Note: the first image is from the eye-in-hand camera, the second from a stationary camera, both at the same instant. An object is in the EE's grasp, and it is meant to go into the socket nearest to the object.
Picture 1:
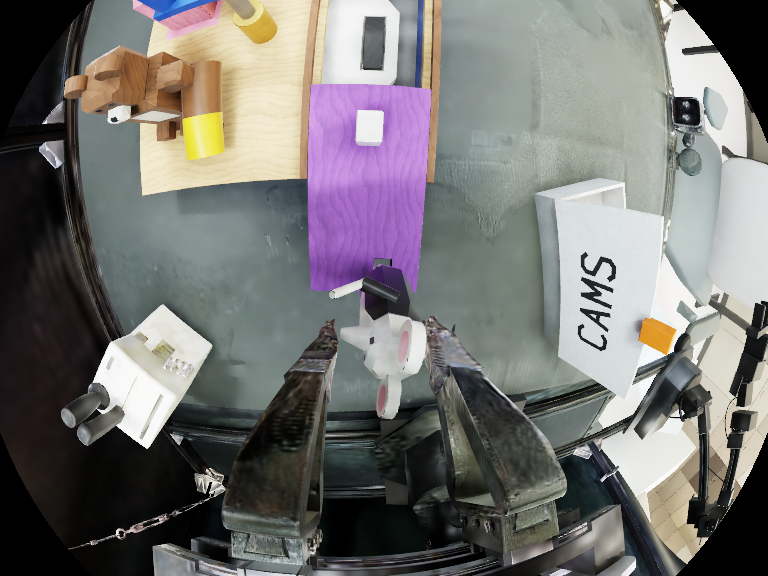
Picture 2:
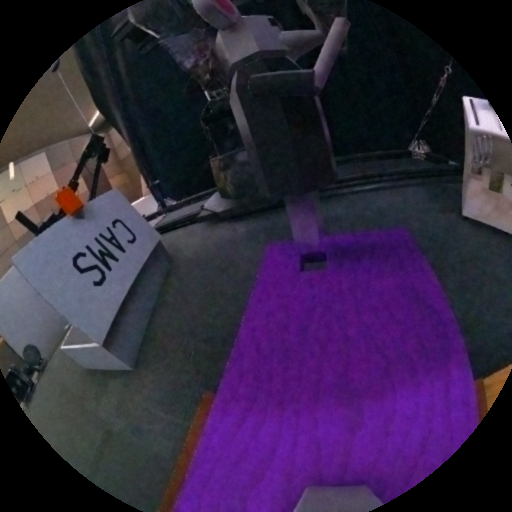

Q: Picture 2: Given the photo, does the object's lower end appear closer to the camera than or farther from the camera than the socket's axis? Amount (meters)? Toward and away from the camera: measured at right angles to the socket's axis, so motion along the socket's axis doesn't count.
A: Closer, 0.002 m

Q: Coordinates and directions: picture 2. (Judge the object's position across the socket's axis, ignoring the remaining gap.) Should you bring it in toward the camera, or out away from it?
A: Out away from it

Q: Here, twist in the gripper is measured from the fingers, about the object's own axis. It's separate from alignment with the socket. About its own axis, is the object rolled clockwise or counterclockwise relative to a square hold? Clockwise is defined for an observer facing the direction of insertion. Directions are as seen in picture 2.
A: Clockwise

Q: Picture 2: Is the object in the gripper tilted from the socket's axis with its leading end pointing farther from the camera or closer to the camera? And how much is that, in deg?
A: Closer, 4°

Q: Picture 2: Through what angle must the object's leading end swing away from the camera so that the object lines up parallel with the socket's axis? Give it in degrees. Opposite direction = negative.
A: 4

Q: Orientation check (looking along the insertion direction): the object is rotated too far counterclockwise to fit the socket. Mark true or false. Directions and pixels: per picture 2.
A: False

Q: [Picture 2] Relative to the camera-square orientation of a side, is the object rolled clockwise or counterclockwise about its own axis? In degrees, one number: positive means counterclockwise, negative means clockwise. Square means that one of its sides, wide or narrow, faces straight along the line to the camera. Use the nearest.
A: -18
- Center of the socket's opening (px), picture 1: (382, 267)
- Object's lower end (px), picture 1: (382, 269)
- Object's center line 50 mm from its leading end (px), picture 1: (388, 313)
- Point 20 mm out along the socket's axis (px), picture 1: (384, 278)
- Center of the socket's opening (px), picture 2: (314, 260)
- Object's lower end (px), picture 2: (311, 244)
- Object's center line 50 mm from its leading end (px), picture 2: (278, 111)
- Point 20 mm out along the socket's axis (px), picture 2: (306, 218)
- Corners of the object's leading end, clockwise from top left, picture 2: (304, 239), (323, 239), (319, 250), (299, 250)
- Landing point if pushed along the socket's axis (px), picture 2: (315, 262)
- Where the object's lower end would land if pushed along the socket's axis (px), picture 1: (381, 265)

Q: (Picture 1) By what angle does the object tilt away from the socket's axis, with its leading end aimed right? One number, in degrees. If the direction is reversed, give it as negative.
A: 1
